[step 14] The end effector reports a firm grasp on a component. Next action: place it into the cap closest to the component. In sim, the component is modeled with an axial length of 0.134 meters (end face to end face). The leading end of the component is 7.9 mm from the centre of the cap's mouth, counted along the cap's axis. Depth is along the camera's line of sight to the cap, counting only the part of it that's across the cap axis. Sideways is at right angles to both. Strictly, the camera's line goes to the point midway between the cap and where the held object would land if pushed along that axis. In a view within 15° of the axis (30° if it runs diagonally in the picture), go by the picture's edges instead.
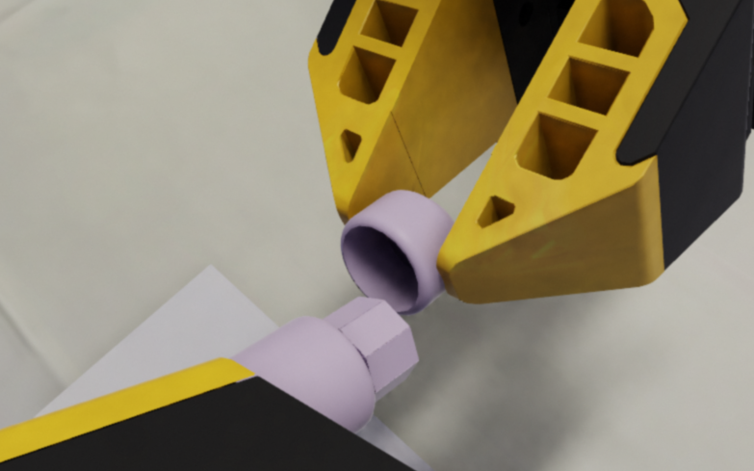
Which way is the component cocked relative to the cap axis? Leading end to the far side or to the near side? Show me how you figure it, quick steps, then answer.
If it were straight, the component would be seen about 58° from end-on
It's seen about 54° from end-on
Its tail end leans 58 - 54 = 4° to the near side, so its leading end points to the far side
Final answer: Far side

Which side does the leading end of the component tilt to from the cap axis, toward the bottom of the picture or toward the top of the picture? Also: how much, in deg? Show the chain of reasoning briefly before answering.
Leading end at (382, 337)
10 mm back along its center line: (343, 364)
If it were straight, that would be at (344, 369)
The difference has a component of 4.7 px toward the top of the picture
At about 5.88 px/mm, that's 4.7 / 5.88 = 0.8 mm
Its tail end leans asin(0.8 / 10) = 5° that way, so its leading end points toward the bottom of the picture
Final answer: Down, 5°

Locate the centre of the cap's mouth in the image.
(379, 269)

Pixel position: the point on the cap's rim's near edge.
(402, 249)

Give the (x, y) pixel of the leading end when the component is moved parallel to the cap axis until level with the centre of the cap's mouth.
(410, 314)

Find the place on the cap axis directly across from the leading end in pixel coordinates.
(350, 291)
